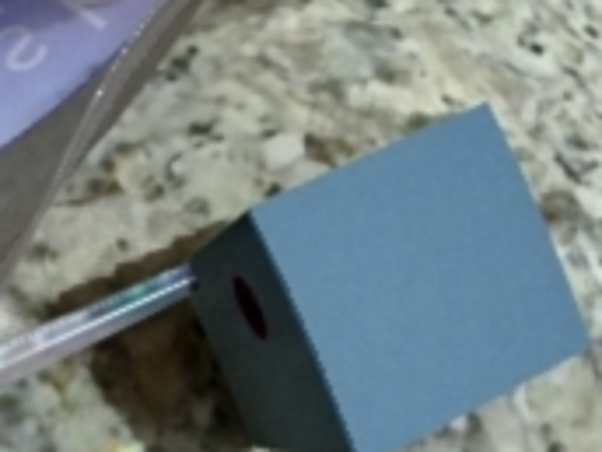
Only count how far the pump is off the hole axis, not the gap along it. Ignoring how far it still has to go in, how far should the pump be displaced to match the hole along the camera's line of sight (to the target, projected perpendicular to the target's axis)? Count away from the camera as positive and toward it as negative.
-3.4 mm
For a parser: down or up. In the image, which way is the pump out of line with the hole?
up
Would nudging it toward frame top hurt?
Yes
